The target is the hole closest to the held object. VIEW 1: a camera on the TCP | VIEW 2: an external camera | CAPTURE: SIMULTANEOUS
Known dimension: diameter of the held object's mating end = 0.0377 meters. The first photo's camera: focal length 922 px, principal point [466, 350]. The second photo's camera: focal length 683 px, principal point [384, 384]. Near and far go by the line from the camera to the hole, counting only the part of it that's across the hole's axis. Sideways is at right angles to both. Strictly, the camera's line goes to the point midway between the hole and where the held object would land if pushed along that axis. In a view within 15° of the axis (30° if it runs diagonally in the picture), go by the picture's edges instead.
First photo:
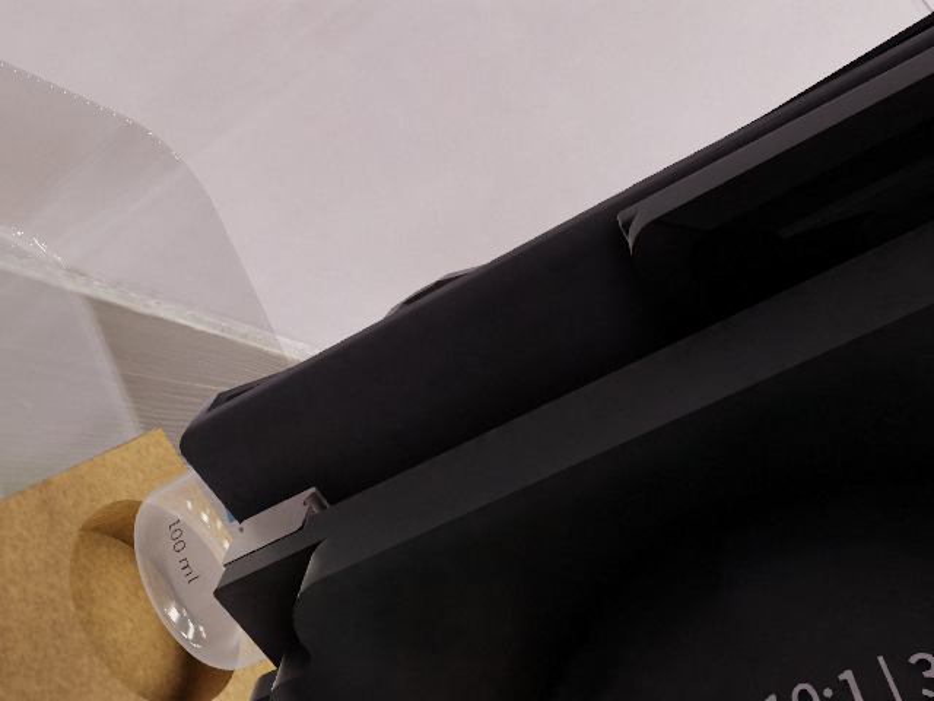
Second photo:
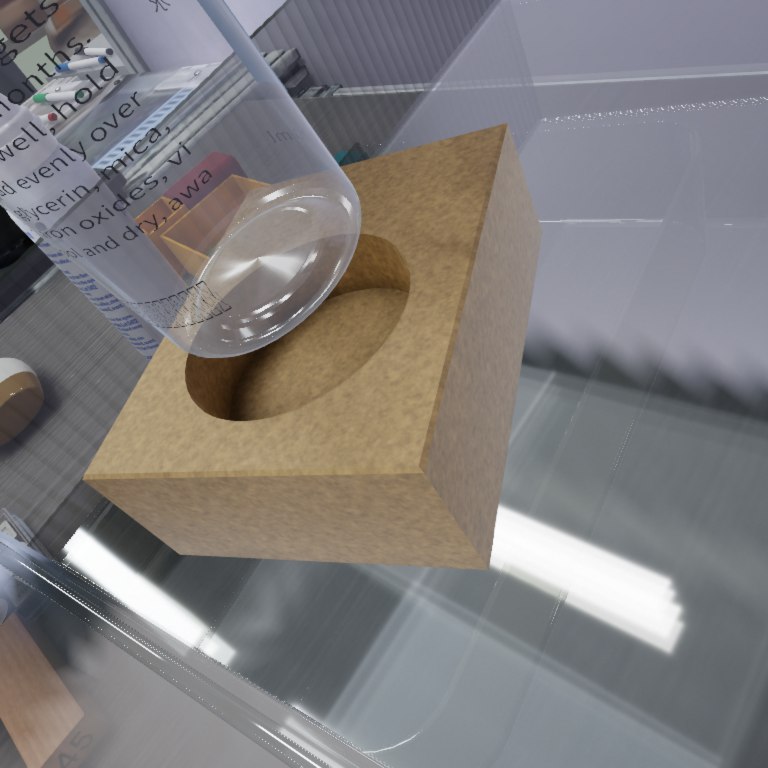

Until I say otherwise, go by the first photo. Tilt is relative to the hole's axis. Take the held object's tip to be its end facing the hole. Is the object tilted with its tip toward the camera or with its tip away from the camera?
It's tilted 8° with its tip toward the camera.
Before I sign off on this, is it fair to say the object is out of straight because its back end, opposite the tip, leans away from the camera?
Yes
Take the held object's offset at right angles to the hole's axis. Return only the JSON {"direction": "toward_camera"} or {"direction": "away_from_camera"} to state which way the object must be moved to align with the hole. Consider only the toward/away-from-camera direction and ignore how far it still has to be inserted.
{"direction": "away_from_camera"}
